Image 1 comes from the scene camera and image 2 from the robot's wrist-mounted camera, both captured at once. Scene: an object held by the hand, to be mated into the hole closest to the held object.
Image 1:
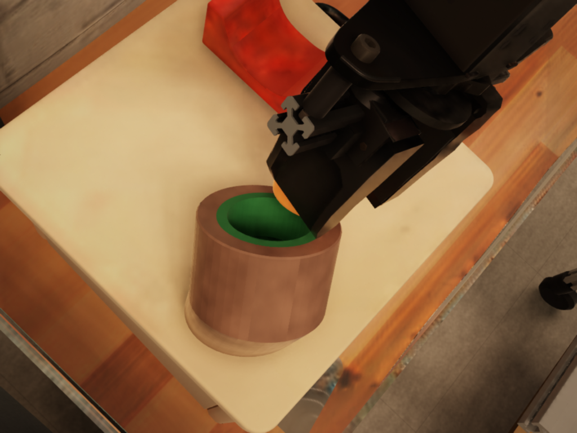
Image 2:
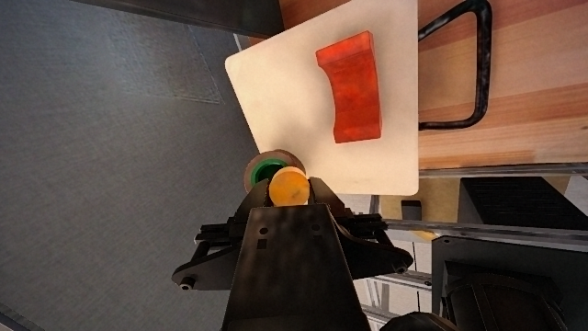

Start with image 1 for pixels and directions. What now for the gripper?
Tilt the object's tail end 9° to the left and 7° further from the camera, pivoting on its leading end. Shift the object 12 mm to the left and 9 mm nearer to the camera. Then slide it straight in.
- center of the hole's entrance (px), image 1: (269, 217)
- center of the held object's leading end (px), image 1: (310, 196)
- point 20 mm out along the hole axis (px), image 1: (278, 160)
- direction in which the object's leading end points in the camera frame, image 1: [-0.29, 0.77, 0.57]
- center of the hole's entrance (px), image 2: (272, 178)
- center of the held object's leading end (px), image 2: (289, 182)
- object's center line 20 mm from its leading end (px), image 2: (289, 189)
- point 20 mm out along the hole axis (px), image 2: (269, 178)
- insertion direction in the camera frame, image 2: [-0.01, 0.08, 1.00]
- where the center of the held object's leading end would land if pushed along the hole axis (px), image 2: (289, 182)
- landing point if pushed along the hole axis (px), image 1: (307, 211)
